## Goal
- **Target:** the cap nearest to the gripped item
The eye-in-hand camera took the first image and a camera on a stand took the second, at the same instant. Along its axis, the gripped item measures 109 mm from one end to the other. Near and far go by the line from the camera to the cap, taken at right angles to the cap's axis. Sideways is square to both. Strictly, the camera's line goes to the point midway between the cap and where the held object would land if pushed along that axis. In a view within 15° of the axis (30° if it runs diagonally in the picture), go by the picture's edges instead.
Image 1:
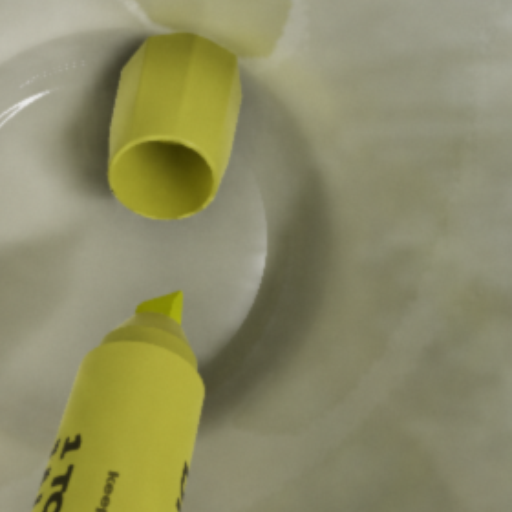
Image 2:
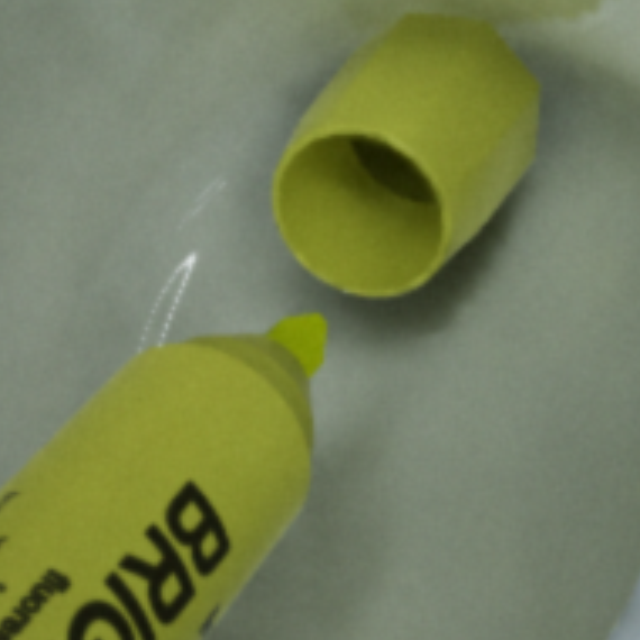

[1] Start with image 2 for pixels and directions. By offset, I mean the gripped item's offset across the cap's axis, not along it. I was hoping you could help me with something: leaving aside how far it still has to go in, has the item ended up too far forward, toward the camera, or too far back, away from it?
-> forward
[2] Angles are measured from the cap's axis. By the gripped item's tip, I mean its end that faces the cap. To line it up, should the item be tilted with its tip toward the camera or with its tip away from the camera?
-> Tilt it 2° with its tip away from the camera.
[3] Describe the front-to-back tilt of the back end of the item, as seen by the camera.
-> Leaning away from the camera
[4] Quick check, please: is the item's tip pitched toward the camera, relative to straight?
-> Yes
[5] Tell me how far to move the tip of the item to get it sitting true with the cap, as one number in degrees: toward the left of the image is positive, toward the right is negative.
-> 3°
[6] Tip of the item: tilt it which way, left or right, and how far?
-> 3° to the left
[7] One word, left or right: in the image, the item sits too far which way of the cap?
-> right
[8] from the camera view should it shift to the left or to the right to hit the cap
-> to the left
